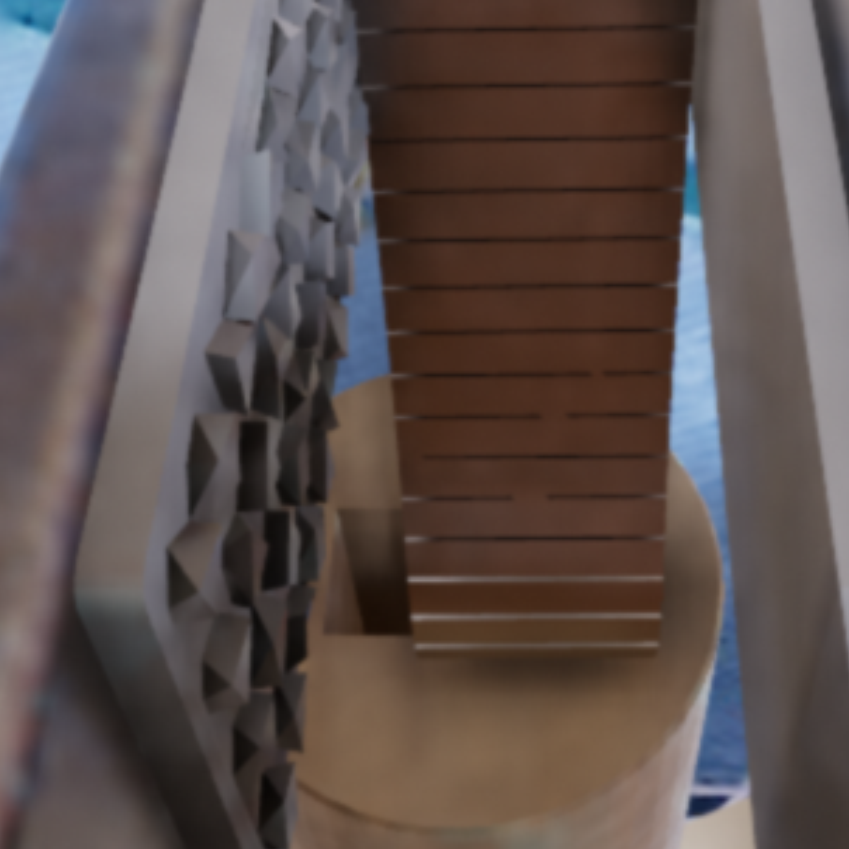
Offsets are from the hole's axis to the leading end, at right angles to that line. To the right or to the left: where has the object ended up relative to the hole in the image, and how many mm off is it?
To the right, 5.5 mm
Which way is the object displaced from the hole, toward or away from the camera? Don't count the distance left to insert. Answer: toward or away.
toward
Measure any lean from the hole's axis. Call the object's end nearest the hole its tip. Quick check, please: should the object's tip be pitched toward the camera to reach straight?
No
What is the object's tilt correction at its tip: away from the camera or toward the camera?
The tip needs 13° away from the camera.
